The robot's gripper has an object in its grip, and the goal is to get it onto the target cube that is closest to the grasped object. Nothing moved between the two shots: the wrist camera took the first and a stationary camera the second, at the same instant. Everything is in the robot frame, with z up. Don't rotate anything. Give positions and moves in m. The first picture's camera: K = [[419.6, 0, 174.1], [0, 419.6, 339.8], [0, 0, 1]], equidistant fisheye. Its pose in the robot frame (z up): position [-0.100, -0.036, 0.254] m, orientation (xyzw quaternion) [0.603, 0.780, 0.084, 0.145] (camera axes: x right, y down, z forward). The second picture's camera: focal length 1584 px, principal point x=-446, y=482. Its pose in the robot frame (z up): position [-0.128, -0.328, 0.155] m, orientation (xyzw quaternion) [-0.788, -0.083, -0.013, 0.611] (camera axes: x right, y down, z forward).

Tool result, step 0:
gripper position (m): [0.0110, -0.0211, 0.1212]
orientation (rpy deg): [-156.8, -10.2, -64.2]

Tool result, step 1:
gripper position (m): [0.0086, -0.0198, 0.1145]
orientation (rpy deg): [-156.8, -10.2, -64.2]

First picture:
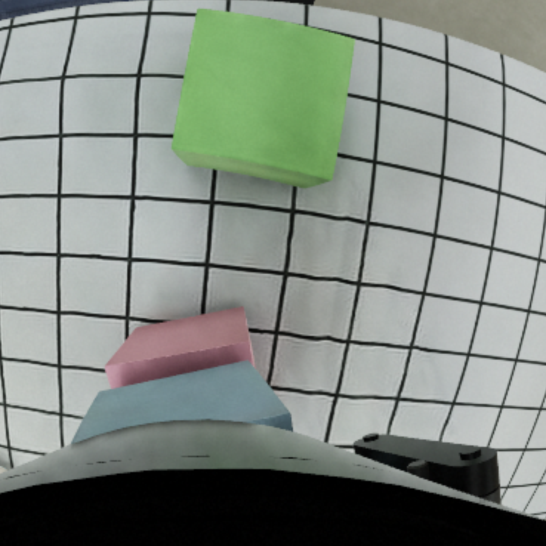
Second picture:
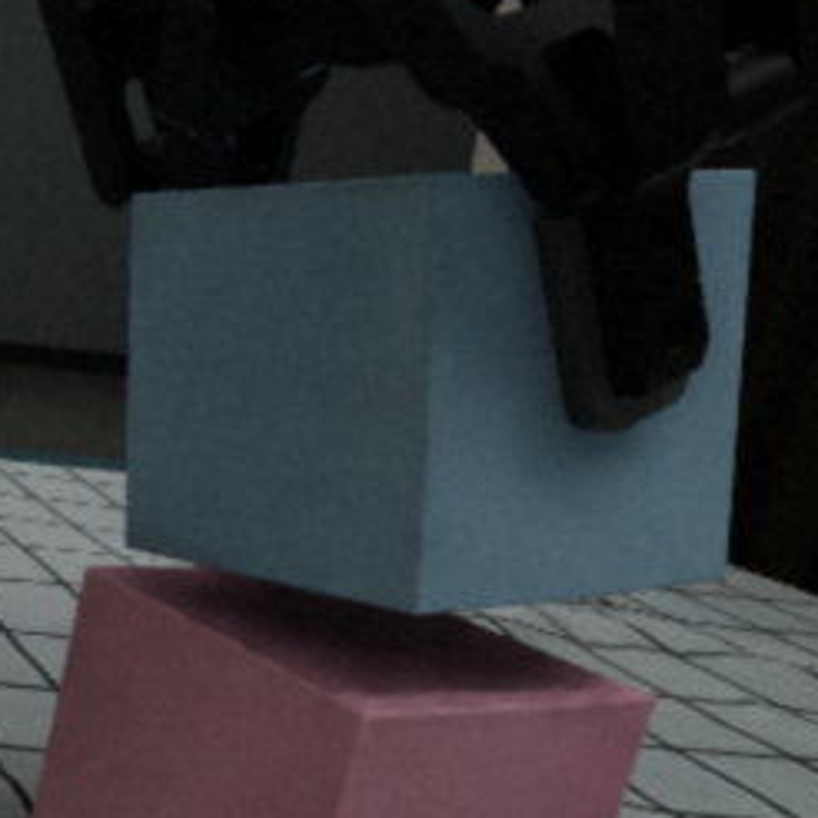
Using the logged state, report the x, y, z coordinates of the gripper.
[0.0086, -0.0198, 0.1145]
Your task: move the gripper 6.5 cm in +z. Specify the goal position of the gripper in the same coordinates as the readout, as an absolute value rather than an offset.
[0.0086, -0.0198, 0.1795]
